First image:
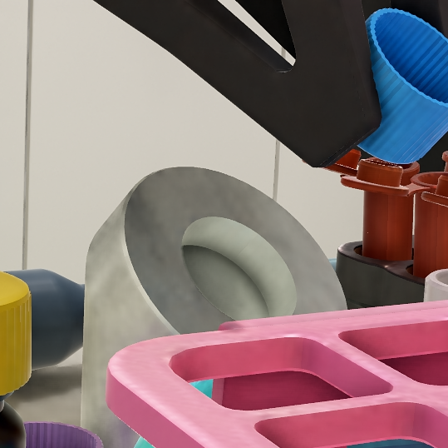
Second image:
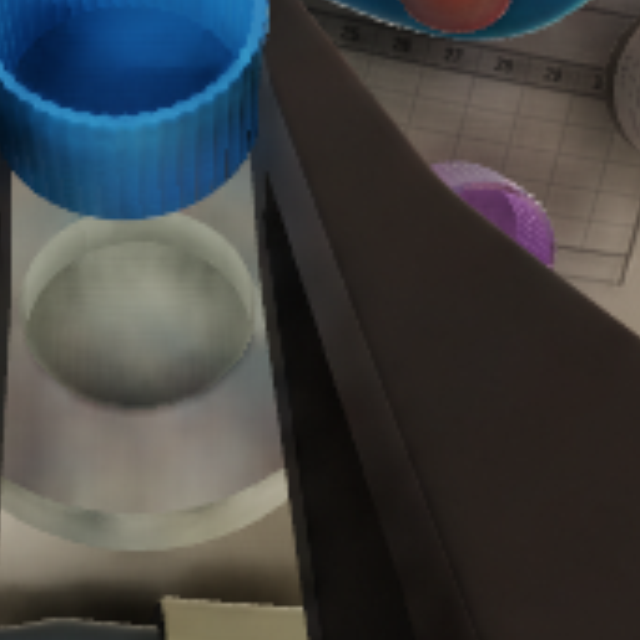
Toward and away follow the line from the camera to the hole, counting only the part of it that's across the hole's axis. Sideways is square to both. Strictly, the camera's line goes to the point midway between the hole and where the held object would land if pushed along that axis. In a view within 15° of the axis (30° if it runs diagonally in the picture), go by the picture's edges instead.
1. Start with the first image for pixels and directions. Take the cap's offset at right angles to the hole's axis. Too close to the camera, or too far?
Too far.

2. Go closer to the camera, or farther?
Closer.

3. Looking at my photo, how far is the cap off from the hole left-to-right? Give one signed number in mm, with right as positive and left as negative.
-2 mm

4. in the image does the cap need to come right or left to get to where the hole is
right
